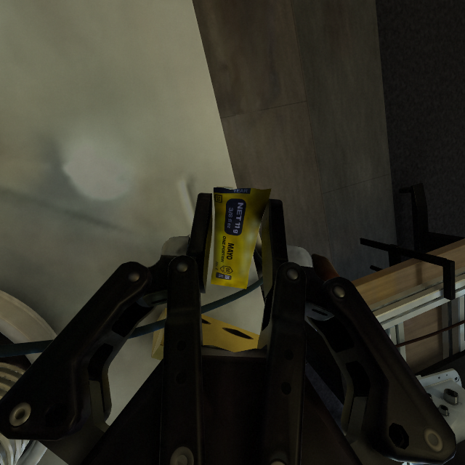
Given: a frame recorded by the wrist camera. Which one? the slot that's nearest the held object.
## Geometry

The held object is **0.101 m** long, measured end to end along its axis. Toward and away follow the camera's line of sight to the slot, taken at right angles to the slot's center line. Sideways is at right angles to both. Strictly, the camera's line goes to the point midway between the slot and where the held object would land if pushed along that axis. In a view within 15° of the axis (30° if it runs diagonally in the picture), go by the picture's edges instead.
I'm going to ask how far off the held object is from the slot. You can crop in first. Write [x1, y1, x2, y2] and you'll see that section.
[140, 170, 360, 390]
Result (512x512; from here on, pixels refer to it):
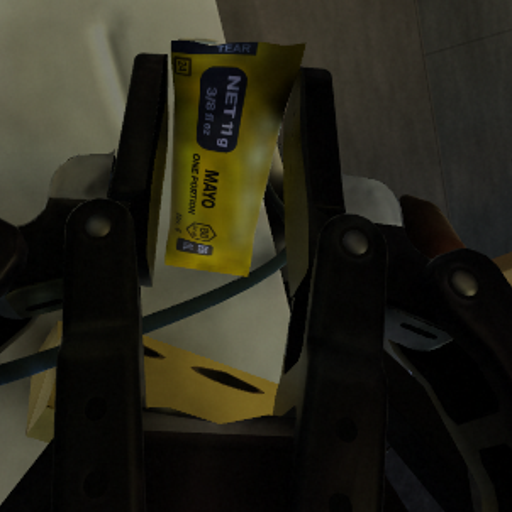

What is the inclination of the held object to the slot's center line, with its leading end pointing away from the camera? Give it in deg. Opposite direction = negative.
19

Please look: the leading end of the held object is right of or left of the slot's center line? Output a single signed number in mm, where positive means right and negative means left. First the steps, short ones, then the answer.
Leading end at [206, 270], slot at [125, 343]
Gap along the axis ≈ 57.4 mm
Pushed straight in, it lands at [141, 348]
Its miss has a component of 15.6 px right
Scale that way ≈ 2.48 px/mm
Offset = 15.6 / 2.48 = 6.3 mm
Final answer: 6.3
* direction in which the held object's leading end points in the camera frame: [-0.08, 0.67, 0.74]
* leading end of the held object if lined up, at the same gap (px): [188, 263]
